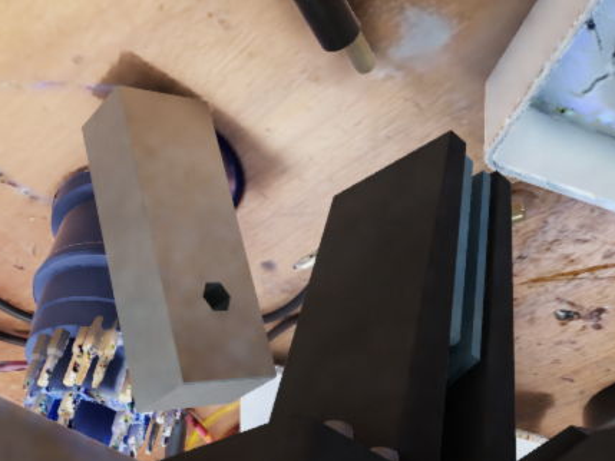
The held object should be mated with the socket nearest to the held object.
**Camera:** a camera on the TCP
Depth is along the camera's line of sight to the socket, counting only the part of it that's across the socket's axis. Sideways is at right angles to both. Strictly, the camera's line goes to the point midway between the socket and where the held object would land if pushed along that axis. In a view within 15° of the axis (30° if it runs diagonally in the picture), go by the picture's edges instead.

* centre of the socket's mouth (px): (216, 296)
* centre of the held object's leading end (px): (293, 268)
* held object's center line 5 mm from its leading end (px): (309, 260)
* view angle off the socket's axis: 41°
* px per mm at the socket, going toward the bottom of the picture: 4.4
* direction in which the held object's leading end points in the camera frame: [-0.68, 0.35, 0.64]
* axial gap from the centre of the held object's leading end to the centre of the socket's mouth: 21 mm
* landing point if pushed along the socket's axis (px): (238, 306)
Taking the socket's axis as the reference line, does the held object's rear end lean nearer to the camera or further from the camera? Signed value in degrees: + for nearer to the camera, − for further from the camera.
0
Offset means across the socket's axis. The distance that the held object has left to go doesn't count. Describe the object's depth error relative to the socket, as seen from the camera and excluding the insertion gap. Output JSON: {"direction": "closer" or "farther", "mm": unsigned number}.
{"direction": "farther", "mm": 3}
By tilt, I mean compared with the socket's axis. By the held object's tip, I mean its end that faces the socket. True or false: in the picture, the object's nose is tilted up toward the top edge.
True
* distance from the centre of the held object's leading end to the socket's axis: 6 mm
